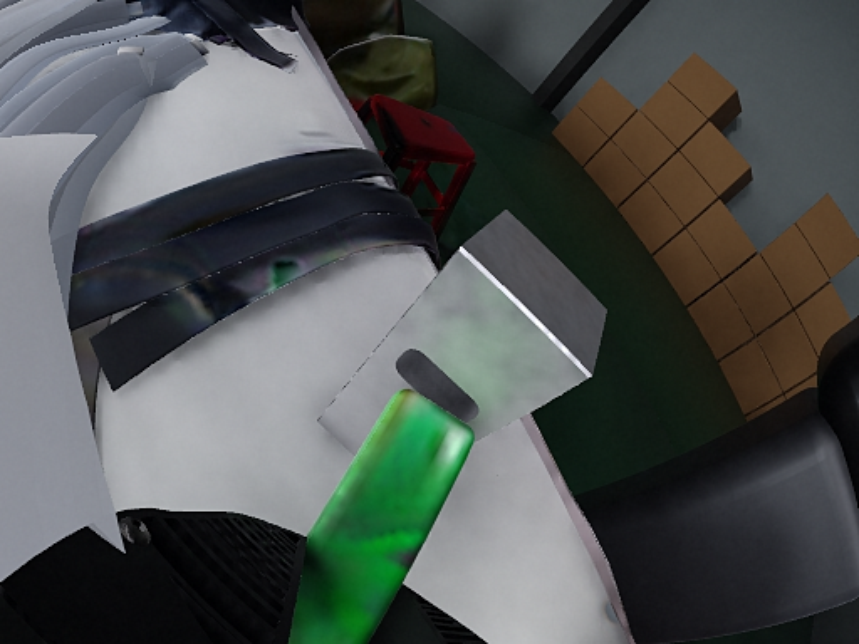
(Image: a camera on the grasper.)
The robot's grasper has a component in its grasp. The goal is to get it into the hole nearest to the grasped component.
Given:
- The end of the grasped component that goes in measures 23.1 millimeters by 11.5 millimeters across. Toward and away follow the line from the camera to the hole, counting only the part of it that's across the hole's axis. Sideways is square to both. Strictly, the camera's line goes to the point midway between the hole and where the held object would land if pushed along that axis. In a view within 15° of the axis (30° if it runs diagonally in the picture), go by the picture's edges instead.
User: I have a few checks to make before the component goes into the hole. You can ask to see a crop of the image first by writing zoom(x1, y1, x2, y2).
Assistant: zoom(190, 234, 600, 644)
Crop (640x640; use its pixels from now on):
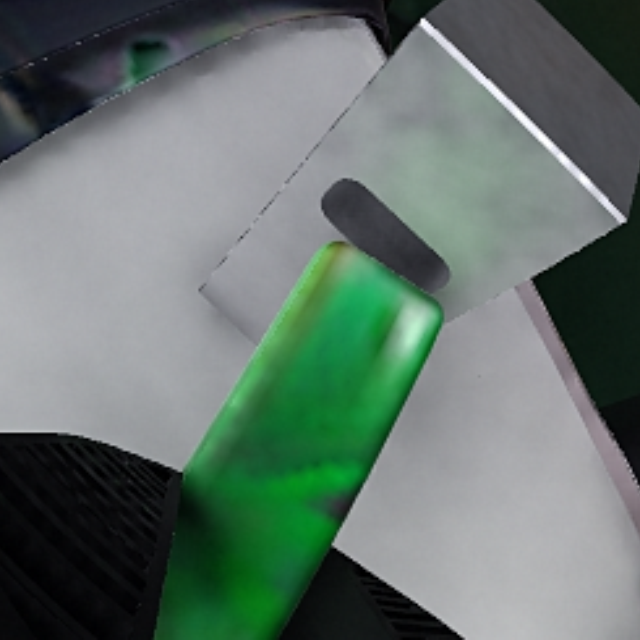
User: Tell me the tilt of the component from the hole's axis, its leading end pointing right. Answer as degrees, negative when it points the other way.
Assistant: -6
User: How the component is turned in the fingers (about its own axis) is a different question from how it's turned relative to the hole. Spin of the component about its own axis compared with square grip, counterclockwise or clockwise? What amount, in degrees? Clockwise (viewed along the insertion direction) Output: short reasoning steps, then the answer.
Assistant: Across its leading end, its midline runs from (330, 238) to (440, 308)
Square in the fingers, that would run from (333, 236) to (436, 310)
So it's rolled about 7° counterclockwise
Answer: counterclockwise, 7°
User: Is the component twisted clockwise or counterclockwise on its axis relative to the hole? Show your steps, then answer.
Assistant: Across its leading end, its midline runs from (330, 238) to (440, 308)
Matched to the hole, that would run from (332, 236) to (437, 309)
So it's rolled about 6° counterclockwise
Answer: counterclockwise
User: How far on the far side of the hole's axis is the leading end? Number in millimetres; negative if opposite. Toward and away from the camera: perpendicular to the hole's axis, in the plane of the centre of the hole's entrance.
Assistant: 4.0
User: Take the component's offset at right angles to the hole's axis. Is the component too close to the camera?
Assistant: No.
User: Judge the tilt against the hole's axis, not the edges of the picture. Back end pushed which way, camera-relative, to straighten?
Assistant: Toward the camera.
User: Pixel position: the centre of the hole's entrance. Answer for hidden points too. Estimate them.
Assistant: (384, 240)
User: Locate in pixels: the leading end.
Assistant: (386, 274)
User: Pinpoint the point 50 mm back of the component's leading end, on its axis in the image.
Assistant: (222, 554)
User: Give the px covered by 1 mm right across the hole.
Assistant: 6.3
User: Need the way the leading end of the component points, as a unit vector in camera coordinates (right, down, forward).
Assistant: [0.45, -0.69, 0.56]
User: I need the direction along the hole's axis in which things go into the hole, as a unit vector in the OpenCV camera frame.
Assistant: [0.47, -0.49, 0.73]
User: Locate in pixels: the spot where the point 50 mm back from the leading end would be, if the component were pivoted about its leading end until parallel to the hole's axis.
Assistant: (191, 533)
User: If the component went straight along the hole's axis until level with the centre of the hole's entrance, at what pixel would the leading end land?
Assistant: (392, 265)
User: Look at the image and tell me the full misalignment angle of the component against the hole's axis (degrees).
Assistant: 15°
